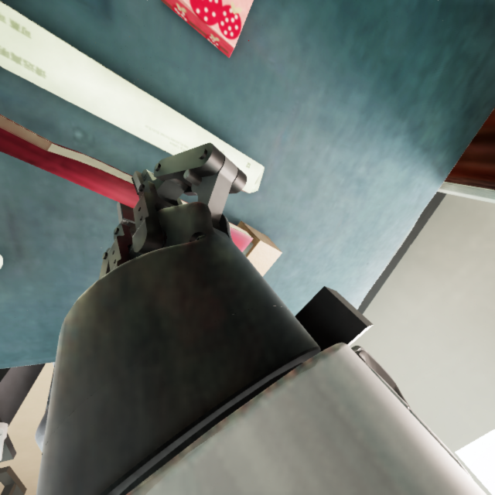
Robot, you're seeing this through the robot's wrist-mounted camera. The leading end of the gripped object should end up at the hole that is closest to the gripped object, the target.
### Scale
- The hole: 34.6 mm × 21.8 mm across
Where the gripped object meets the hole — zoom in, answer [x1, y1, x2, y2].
[200, 190, 300, 290]
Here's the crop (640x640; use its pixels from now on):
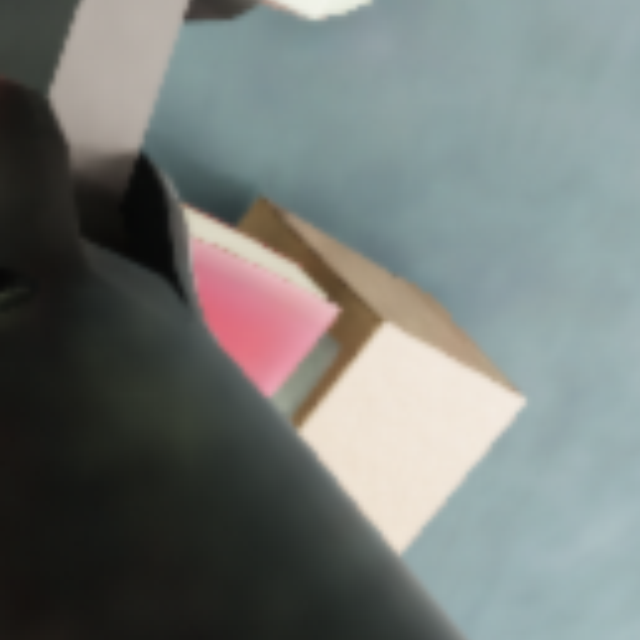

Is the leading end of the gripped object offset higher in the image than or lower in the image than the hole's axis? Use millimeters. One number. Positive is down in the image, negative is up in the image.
-10.7

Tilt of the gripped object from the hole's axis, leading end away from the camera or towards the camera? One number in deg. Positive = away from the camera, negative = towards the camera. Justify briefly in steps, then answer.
If it were straight, the gripped object would be seen about 47° from end-on
It's seen about 43° from end-on
Its tail end leans 47 - 43 = 4° towards the camera, so its leading end points away from the camera
=> 4

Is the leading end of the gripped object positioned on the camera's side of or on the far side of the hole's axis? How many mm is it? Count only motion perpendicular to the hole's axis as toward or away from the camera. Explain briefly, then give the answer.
Leading end at x=274, y=342, hole at x=261, y=387
Gap along the axis ≈ 9.8 mm
Pushed straight in, it lands at x=302, y=355
Its miss has a component of 24.2 px towards the camera
Scale that way ≈ 3.0 px/mm
Offset = 24.2 / 3.0 = 8.1 mm
=> Camera's side, 8.1 mm

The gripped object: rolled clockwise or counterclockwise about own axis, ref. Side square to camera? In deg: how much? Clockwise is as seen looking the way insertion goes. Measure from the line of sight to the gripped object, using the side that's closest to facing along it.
Clockwise, 19°
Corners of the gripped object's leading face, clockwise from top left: x=297, y=262, x=342, y=310, x=250, y=423, x=210, y=371
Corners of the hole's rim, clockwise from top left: x=283, y=305, x=329, y=356, x=238, y=472, x=198, y=417
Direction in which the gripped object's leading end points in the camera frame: [0.60, 0.27, 0.75]
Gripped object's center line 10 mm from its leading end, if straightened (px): x=243, y=327
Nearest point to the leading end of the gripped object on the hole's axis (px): x=232, y=375
